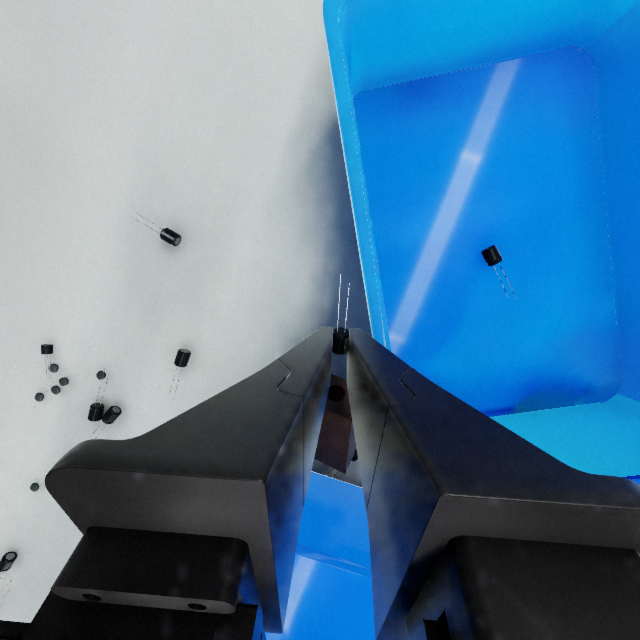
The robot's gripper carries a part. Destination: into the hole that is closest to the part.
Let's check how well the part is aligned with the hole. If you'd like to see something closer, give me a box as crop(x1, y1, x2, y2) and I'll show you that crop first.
crop(220, 230, 410, 420)
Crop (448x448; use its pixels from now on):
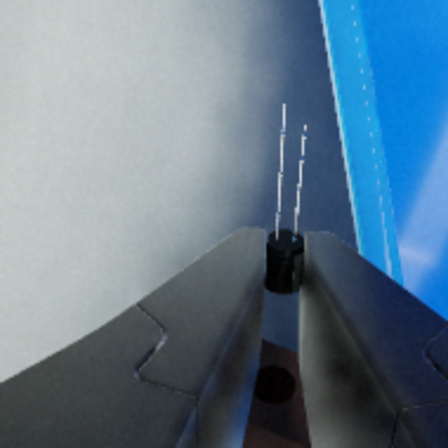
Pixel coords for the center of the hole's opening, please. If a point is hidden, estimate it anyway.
(273, 384)
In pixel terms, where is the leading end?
(282, 283)
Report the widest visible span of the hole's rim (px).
47 px
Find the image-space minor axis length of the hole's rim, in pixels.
38 px
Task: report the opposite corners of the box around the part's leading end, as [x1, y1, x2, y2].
[260, 270, 303, 297]
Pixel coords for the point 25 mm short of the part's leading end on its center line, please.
(294, 131)
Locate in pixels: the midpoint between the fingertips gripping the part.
(290, 250)
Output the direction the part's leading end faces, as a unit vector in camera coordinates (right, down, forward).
[-0.03, 0.84, 0.54]
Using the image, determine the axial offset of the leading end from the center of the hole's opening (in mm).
21.8 mm
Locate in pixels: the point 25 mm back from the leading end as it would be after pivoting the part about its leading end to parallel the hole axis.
(292, 143)
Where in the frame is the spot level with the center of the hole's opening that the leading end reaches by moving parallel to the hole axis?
(275, 377)
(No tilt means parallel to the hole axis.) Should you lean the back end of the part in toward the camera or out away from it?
toward
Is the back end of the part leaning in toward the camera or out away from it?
away
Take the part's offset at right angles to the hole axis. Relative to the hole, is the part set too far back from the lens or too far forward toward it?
Too far back from the lens, 1.5 mm.
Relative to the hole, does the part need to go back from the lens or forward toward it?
Forward toward the lens, 1.5 mm.
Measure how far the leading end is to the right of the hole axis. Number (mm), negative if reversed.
+0.3
